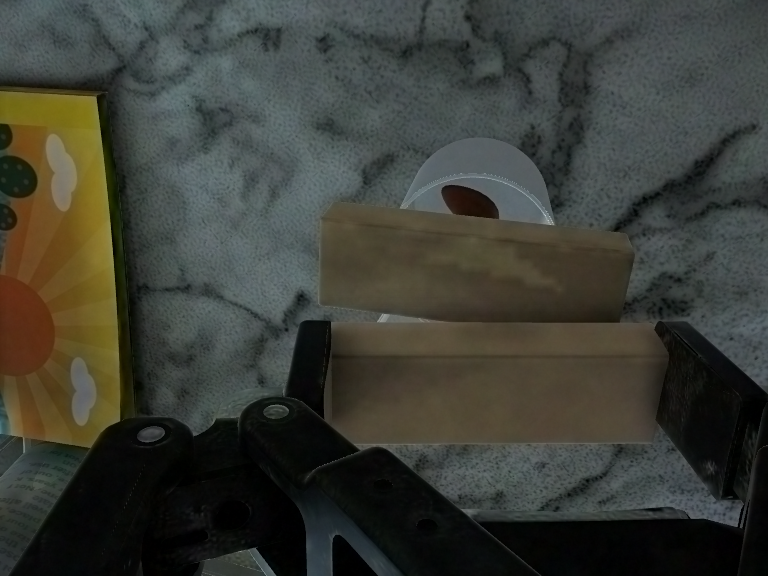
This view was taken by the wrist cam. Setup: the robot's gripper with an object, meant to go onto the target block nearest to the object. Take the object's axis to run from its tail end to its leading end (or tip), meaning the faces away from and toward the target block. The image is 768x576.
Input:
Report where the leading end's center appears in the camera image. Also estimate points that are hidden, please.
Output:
[485, 365]
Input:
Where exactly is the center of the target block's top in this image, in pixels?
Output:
[468, 281]
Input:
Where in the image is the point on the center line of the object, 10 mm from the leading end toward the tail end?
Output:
[492, 390]
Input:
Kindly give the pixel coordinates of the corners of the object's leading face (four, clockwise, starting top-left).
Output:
[324, 320], [652, 321], [633, 407], [326, 407]
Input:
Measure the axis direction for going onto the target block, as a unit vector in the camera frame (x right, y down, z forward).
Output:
[0.16, -0.41, 0.90]
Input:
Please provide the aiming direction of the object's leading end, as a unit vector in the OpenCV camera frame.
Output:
[-0.04, -0.46, 0.89]
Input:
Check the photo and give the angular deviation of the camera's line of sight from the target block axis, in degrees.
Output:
24 degrees
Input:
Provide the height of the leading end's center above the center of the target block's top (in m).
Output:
0.0132 m
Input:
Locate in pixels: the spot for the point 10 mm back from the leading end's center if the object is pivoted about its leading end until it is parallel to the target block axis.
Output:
[484, 388]
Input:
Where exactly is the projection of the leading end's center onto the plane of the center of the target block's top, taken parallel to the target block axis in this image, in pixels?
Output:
[487, 339]
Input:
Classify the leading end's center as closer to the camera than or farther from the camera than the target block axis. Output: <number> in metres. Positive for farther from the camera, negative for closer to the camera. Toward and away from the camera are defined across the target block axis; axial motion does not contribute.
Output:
0.0153
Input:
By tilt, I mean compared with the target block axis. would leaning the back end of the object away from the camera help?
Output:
no
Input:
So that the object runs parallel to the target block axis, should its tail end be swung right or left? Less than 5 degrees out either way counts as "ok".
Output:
Left
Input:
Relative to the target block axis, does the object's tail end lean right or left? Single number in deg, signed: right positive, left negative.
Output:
11
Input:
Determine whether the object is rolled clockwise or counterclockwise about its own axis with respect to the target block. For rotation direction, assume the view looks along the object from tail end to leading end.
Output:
Counterclockwise
